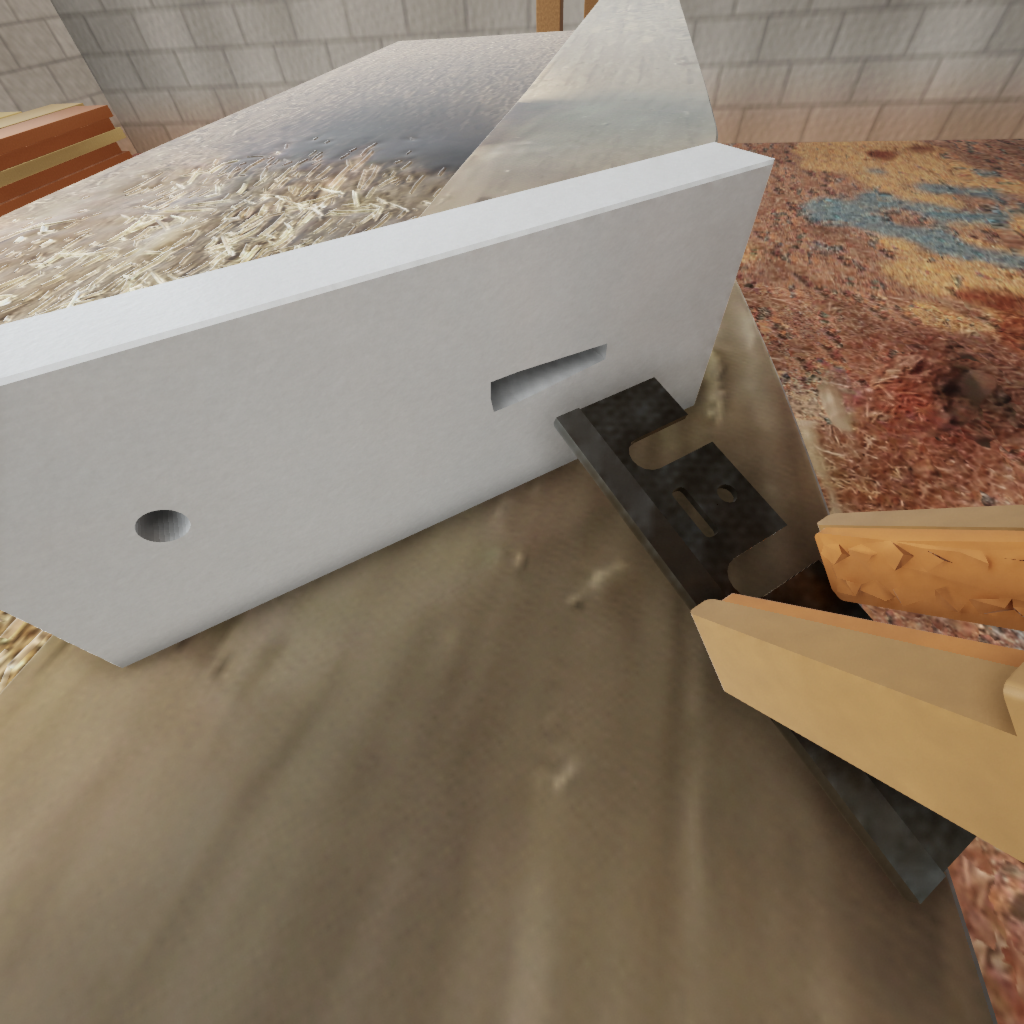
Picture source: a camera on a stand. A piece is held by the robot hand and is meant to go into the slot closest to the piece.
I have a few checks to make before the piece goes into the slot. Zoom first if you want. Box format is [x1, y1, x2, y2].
[410, 250, 940, 780]
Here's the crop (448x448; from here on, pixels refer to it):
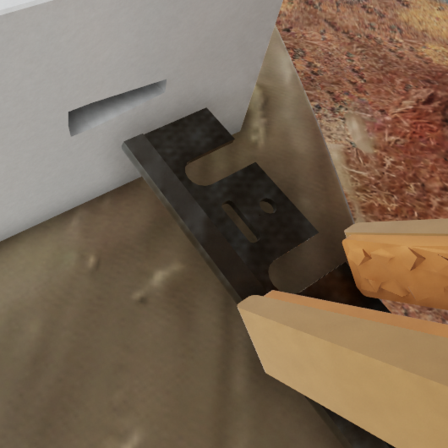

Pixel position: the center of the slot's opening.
(119, 105)

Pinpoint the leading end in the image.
(164, 126)

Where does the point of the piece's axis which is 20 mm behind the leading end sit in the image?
(217, 190)

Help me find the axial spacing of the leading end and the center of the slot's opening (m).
0.0139

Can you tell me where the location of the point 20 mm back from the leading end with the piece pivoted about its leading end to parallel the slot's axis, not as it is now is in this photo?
(223, 177)

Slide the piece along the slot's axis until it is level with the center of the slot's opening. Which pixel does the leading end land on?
(132, 98)

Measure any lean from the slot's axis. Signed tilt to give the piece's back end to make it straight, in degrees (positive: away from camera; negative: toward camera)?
-11°

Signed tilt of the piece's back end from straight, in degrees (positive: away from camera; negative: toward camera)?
+11°

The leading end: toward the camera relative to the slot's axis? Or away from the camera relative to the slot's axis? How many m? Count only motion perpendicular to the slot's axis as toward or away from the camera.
0.0022 m away

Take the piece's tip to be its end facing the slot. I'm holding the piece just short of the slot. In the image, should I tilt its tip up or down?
Down

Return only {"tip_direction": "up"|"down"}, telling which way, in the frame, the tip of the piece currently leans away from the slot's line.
{"tip_direction": "up"}

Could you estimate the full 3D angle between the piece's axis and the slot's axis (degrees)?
14
